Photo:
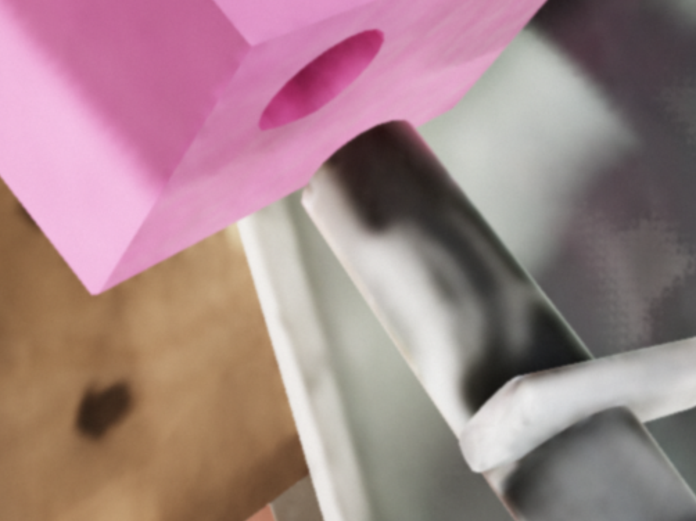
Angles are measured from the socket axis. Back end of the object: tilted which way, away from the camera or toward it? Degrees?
Toward the camera, 12°
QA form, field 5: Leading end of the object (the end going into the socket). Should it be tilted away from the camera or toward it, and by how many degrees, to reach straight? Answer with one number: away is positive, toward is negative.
-12°
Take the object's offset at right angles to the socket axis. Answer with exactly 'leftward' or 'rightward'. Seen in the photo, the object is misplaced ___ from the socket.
leftward
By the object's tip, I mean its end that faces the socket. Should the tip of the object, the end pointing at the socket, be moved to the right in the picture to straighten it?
No
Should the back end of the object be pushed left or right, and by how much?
Right, 2°
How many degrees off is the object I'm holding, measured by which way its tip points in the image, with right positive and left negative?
2°
